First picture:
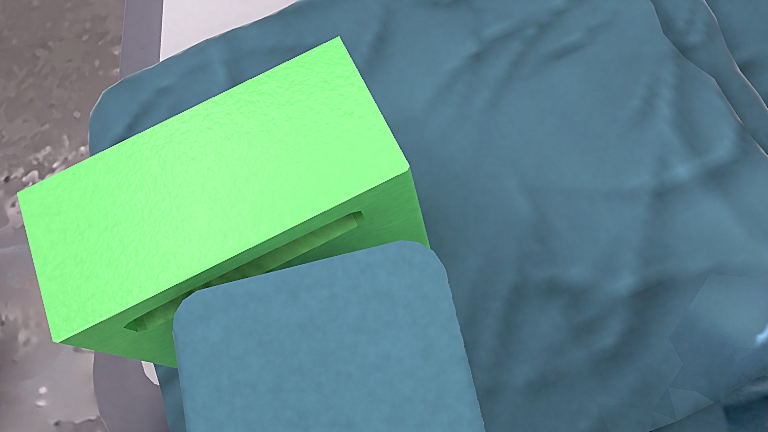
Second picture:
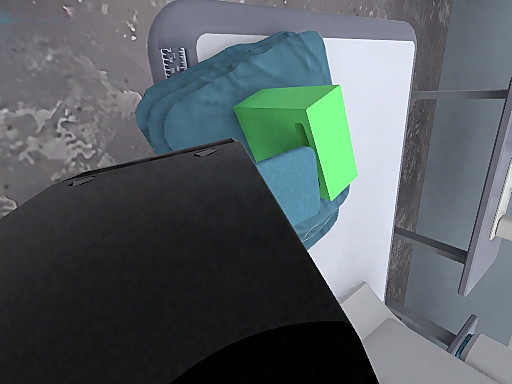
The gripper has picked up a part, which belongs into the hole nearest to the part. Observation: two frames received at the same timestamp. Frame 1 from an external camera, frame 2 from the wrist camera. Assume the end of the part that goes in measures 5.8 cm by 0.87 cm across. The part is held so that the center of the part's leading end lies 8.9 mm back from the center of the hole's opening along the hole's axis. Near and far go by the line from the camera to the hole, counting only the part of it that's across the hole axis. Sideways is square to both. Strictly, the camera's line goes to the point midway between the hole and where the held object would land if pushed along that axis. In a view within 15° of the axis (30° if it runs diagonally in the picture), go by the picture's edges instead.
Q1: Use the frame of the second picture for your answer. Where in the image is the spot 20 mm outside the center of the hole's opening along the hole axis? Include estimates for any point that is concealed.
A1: (291, 170)
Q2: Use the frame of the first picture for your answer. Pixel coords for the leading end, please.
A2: (301, 267)
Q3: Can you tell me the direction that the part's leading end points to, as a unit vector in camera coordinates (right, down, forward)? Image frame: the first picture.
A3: [-0.22, -0.95, 0.23]
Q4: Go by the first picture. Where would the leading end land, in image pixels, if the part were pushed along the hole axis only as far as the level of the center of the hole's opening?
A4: (286, 231)
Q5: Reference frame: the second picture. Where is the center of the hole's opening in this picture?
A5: (308, 156)
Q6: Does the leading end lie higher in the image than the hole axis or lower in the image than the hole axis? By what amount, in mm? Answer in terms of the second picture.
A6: Lower, 17.1 mm
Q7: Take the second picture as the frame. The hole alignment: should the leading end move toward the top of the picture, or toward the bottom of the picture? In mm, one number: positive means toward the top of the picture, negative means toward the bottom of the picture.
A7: 17.1
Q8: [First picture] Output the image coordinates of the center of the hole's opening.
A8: (247, 271)
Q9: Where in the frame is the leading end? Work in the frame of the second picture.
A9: (315, 179)
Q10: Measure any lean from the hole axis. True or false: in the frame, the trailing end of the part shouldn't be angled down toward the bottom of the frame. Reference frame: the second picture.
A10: False
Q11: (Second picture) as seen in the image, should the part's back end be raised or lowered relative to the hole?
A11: it should be lowered.
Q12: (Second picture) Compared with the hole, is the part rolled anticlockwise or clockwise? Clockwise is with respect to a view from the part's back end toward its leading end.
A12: Anticlockwise
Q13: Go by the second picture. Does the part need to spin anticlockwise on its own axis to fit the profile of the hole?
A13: No
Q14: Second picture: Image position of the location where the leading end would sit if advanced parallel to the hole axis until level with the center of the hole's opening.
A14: (322, 172)
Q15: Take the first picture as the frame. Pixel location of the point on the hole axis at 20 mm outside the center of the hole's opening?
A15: (277, 351)
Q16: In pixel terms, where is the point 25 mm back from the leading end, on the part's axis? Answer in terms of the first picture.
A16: (324, 388)
